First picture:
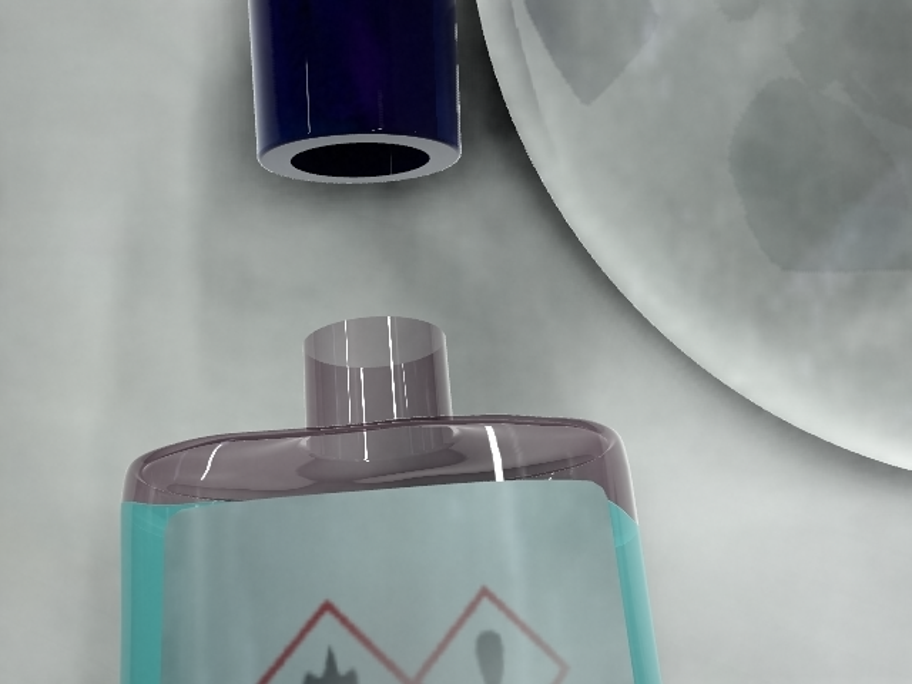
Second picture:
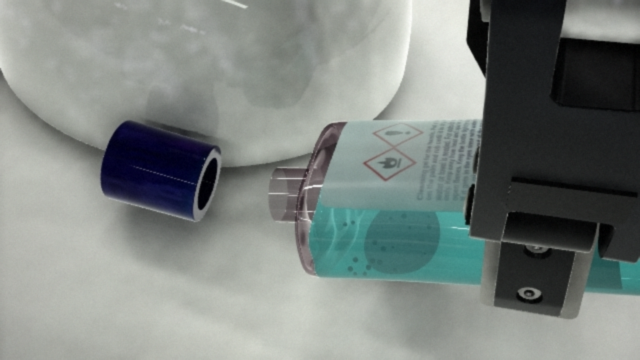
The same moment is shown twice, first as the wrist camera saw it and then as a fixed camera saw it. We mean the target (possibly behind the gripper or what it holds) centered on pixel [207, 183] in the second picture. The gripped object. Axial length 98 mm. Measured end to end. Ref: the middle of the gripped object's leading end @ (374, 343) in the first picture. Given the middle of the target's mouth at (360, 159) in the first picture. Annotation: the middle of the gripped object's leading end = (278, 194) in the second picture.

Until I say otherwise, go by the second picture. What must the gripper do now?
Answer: Swing the gripped object's rear end 12° toward the bottom of the picture and 12° to the far side, pivoting on its leading end. Move the gripped object 2.0 mm toward the bottom of the picture and 1.7 mm to the far side. Then slide it straight in.
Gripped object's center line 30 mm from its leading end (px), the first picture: (393, 641)
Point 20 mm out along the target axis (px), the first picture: (372, 341)
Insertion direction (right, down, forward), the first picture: [-0.07, -1.00, 0.06]
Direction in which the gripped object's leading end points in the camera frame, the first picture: [-0.09, -0.93, 0.35]
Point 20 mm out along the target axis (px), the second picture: (275, 201)
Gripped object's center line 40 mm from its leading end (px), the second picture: (423, 198)
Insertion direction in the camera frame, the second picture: [-0.96, -0.25, 0.10]
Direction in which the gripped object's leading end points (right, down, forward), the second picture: [-0.95, -0.02, 0.30]
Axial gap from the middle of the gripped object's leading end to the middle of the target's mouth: 20.4 mm
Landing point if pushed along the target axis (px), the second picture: (207, 176)
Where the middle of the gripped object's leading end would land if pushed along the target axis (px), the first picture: (362, 153)
